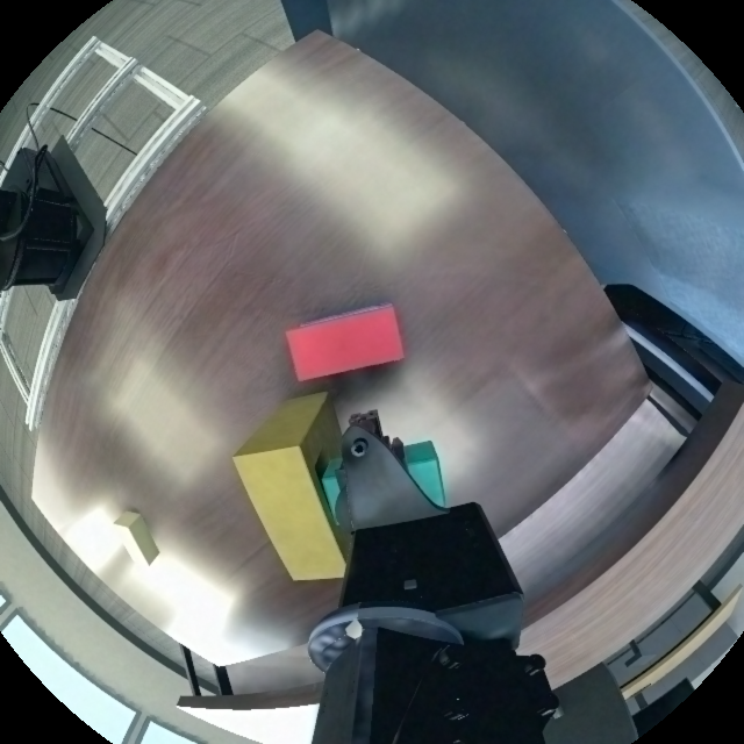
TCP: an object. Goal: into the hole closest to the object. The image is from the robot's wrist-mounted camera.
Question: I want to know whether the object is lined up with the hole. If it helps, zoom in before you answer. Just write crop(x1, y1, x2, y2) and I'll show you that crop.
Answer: crop(270, 410, 460, 600)
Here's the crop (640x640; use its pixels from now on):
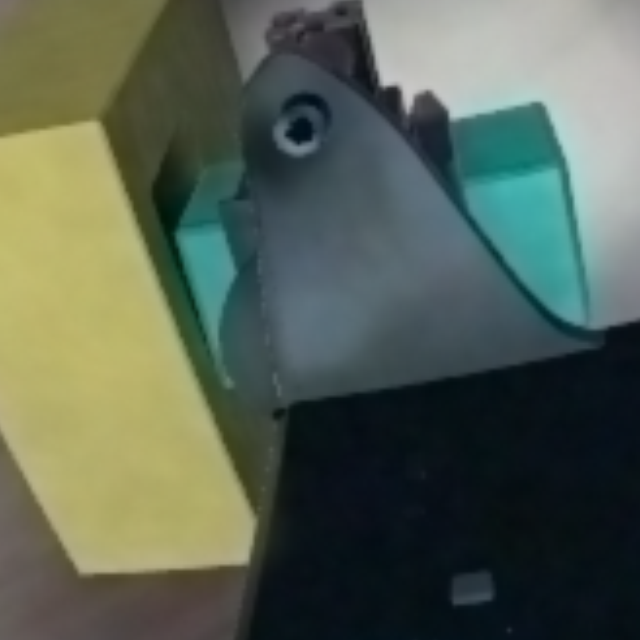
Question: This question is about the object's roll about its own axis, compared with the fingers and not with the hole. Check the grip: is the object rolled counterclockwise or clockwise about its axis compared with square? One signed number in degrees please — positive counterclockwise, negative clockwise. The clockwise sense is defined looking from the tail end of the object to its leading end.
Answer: -1
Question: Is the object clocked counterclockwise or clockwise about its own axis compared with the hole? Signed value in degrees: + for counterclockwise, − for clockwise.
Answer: -6
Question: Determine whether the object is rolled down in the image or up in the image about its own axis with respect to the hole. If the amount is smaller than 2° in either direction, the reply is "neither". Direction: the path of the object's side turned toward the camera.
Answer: up
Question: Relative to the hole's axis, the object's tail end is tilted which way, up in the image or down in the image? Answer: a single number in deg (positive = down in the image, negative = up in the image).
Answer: 1
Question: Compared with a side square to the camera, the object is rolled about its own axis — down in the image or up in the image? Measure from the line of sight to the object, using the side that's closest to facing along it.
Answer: down
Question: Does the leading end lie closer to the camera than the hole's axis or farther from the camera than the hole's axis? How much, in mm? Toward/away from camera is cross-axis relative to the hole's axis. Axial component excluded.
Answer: Can't tell exactly from this view: somewhere between 6.0 mm closer and 5.0 mm farther. A closer look or another angle would help.
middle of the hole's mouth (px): [197, 232]
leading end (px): [211, 273]
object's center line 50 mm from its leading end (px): [509, 220]
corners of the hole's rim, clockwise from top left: [183, 104], [235, 262], [214, 367], [149, 192]
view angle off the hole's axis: 74°
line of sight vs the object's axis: 74°
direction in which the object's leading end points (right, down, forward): [-0.97, 0.21, 0.08]
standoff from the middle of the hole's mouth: 1.0 mm
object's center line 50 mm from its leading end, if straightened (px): [508, 216]
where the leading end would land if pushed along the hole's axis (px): [205, 274]
